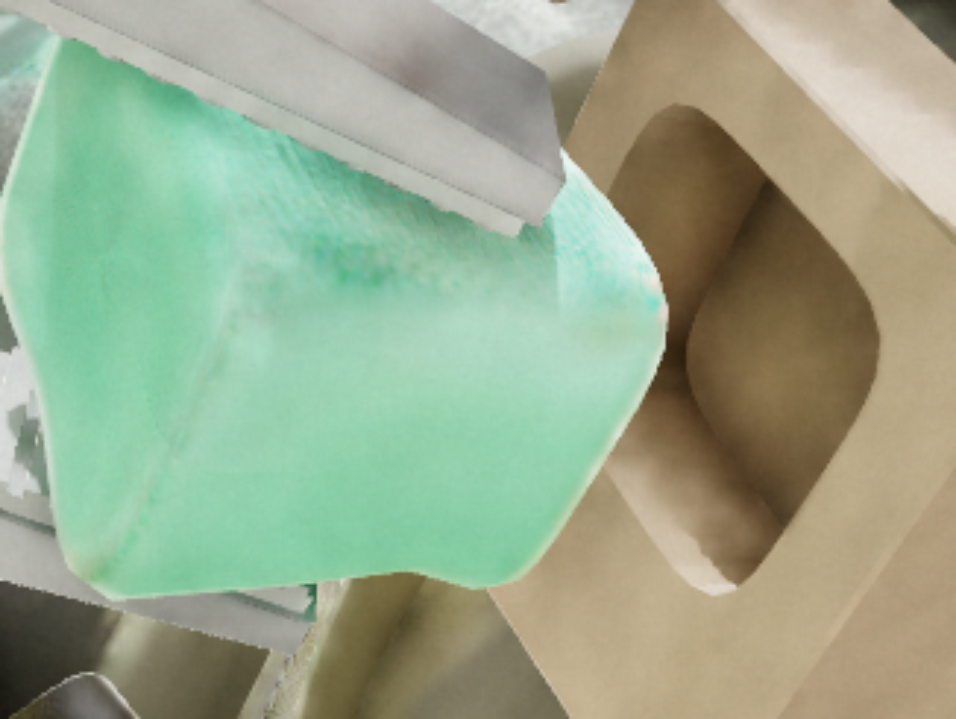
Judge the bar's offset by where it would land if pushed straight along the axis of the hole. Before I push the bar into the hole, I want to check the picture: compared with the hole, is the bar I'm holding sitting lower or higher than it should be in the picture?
higher
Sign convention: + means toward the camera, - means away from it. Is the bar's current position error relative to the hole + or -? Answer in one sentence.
The error is -.
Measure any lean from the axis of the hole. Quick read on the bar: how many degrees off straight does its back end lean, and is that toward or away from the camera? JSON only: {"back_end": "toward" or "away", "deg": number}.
{"back_end": "toward", "deg": 5}
